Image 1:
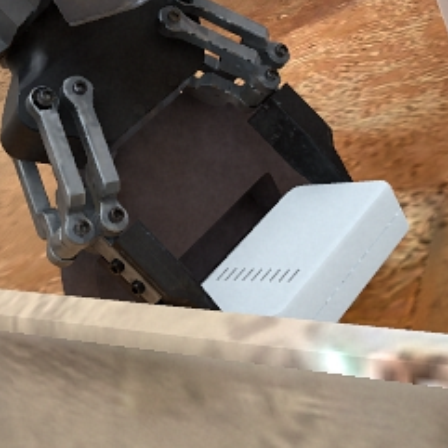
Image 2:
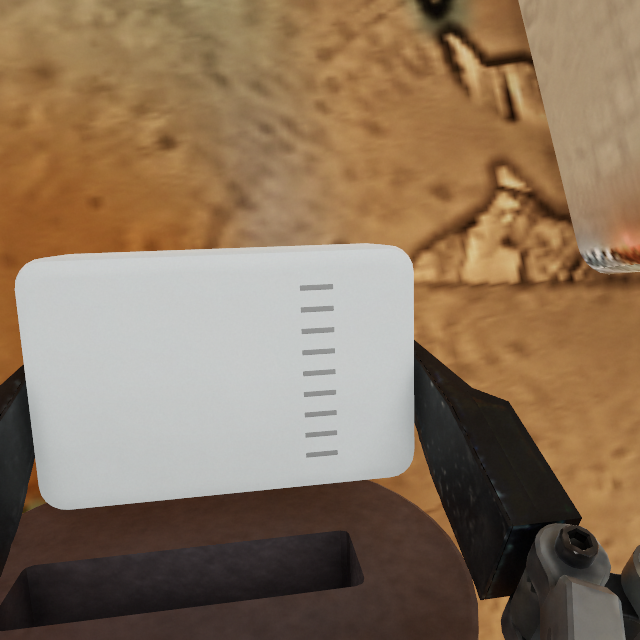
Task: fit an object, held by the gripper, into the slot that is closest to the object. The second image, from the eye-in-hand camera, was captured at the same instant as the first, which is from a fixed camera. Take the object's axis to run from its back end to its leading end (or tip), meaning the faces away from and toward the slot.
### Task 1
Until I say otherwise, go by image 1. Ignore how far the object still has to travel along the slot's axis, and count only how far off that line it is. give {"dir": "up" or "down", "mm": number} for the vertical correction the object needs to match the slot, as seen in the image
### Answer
{"dir": "up", "mm": 7.8}

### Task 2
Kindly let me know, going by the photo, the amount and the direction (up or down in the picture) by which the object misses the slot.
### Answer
Down, 7.8 mm

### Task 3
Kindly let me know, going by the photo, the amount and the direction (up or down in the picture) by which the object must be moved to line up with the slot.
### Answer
Up, 7.8 mm

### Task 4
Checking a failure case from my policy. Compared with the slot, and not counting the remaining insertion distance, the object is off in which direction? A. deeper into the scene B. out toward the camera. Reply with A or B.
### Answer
B

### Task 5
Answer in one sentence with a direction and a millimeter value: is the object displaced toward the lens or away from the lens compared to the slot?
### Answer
It is displaced 10.4 mm toward the lens.
